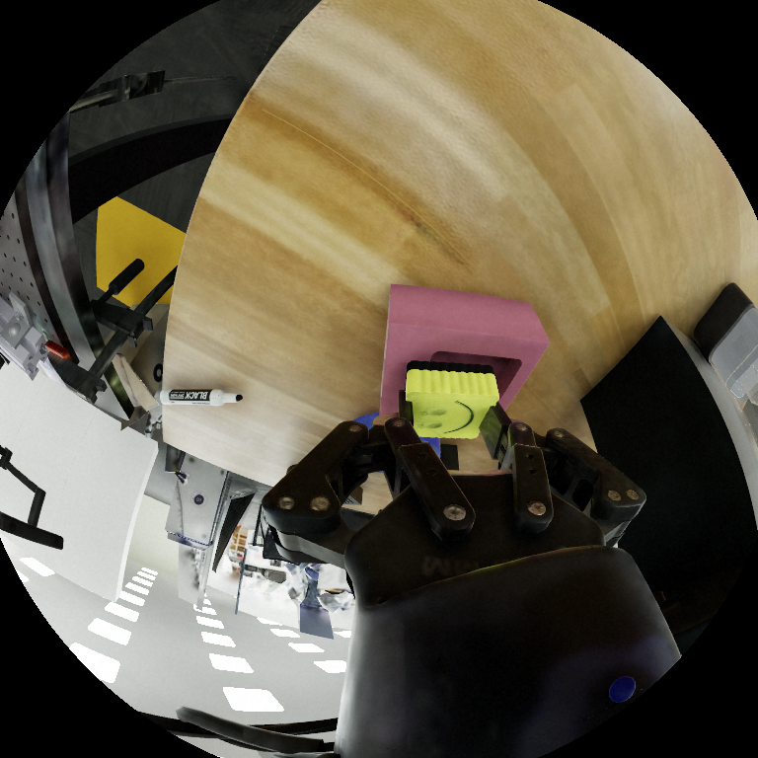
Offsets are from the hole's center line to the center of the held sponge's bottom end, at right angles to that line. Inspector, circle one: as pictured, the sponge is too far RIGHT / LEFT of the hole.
Left
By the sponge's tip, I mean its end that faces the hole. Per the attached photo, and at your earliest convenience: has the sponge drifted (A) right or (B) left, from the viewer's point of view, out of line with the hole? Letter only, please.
B
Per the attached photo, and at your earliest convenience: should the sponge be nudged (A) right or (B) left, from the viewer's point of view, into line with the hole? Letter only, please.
A
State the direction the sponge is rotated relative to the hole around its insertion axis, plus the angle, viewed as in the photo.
counterclockwise, 4°
